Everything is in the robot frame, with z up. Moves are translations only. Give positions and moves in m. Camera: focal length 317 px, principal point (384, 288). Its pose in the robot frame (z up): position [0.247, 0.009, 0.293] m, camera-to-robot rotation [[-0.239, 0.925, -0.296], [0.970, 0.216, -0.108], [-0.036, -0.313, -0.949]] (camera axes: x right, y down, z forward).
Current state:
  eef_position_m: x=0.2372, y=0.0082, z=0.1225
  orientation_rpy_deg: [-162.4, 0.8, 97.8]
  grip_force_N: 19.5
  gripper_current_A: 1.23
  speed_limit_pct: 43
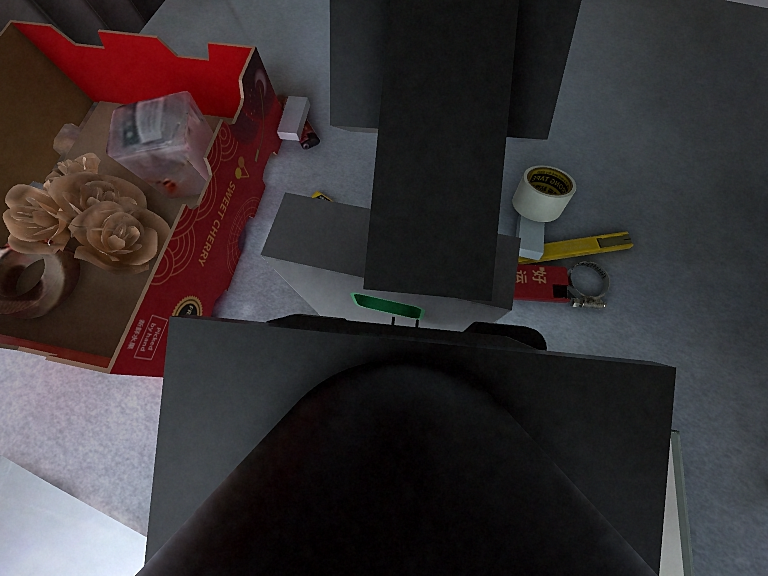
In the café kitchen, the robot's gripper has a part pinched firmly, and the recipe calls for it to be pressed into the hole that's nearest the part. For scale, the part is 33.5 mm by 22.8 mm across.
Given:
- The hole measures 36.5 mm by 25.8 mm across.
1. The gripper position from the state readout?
x=0.2372, y=0.0082, z=0.1225
